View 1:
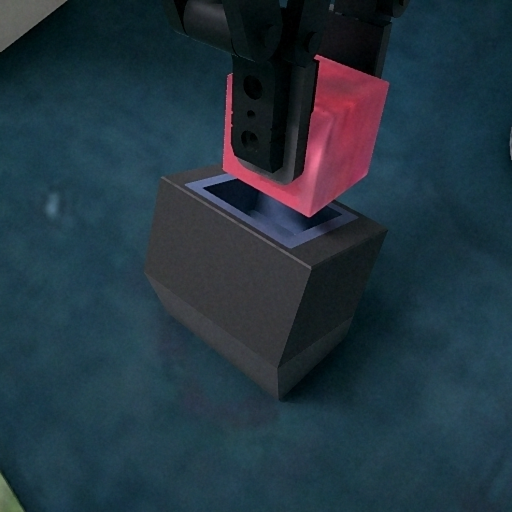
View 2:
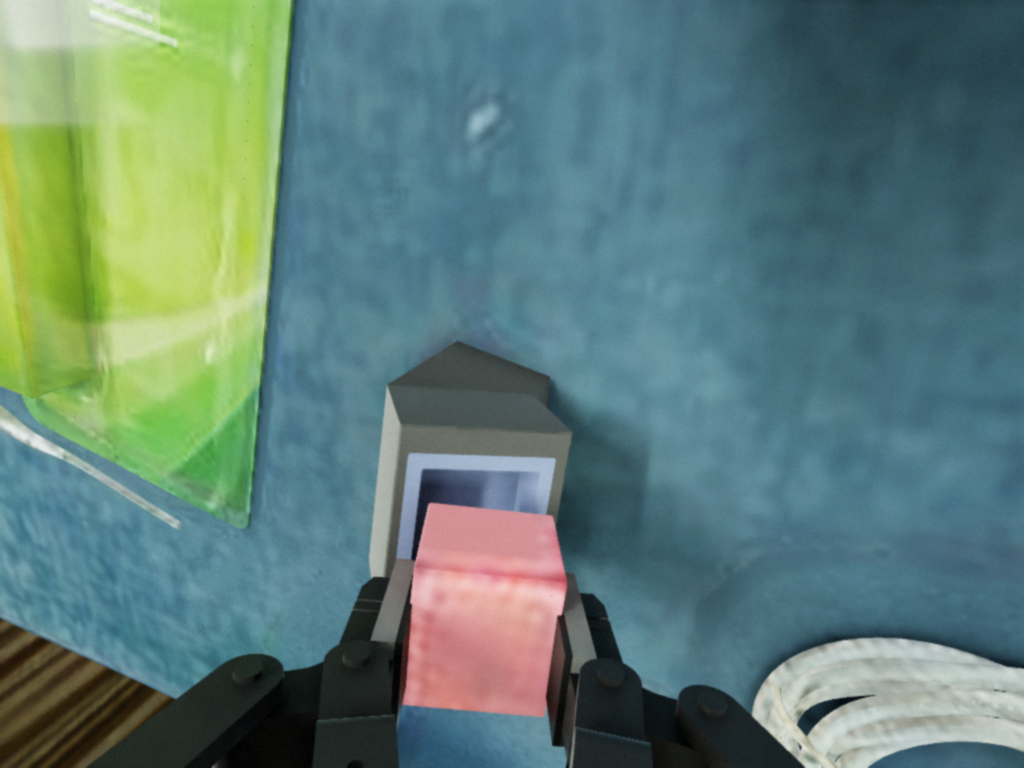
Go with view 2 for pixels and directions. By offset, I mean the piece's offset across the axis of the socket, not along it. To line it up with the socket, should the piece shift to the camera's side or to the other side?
the camera's side

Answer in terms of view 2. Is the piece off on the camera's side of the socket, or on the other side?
the other side

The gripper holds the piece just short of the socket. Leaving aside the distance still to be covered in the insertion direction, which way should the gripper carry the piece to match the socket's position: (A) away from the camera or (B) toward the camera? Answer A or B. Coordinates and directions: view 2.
B

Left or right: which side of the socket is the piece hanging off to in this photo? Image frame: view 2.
left

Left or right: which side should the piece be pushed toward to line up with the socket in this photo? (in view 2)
right

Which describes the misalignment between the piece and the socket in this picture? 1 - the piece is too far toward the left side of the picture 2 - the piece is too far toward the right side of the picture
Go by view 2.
1

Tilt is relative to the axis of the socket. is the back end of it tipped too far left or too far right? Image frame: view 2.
left

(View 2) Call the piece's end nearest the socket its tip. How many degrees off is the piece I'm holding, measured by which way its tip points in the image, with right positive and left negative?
13°

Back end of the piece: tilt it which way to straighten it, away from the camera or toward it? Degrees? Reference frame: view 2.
Away from the camera, 7°
